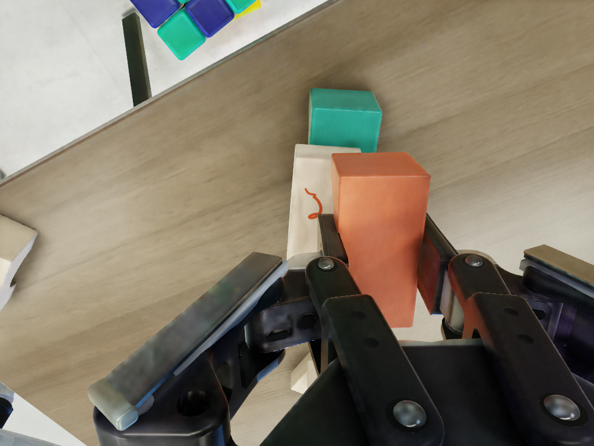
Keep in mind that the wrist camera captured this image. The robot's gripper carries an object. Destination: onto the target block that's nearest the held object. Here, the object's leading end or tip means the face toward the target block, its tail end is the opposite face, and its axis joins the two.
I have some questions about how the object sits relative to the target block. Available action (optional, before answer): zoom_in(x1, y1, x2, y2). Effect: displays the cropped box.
zoom_in(260, 20, 530, 290)
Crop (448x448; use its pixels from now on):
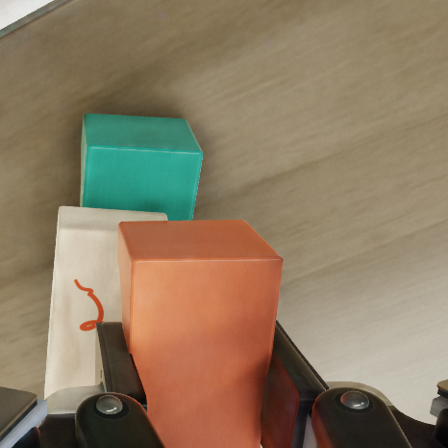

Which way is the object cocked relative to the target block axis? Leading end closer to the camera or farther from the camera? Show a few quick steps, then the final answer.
If it were straight, the object would be seen about 34° from end-on
It's seen about 26° from end-on
Its tail end leans 34 - 26 = 8° closer to the camera, so its leading end points farther from the camera
So: Farther

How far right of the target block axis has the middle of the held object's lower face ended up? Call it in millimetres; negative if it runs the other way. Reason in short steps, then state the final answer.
Leading end at (174, 338), target block at (103, 335)
Gap along the axis ≈ 12.9 mm
Pushed straight on, it lands at (168, 311)
Its miss has a component of 67.8 px right
Scale that way ≈ 3.79 px/mm
Offset = 67.8 / 3.79 = 17.9 mm
So: 17.9

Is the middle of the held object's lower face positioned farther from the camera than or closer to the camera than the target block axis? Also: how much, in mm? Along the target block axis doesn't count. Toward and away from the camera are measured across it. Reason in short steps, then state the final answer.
Leading end at (174, 338), target block at (103, 335)
Gap along the axis ≈ 12.9 mm
Pushed straight on, it lands at (168, 311)
Its miss has a component of 12.7 px closer to the camera
Scale that way ≈ 3.19 px/mm
Offset = 12.7 / 3.19 = 4.0 mm
So: Closer, 4.0 mm

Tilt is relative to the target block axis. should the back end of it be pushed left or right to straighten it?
left

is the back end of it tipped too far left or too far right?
right

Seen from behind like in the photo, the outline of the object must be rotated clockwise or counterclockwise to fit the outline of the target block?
clockwise

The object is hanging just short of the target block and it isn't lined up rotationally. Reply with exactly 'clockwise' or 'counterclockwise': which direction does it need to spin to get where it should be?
clockwise
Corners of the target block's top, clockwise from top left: (57, 227), (175, 235), (142, 426), (42, 420)
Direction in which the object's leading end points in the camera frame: [-0.02, -0.40, 0.92]
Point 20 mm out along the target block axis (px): (107, 380)
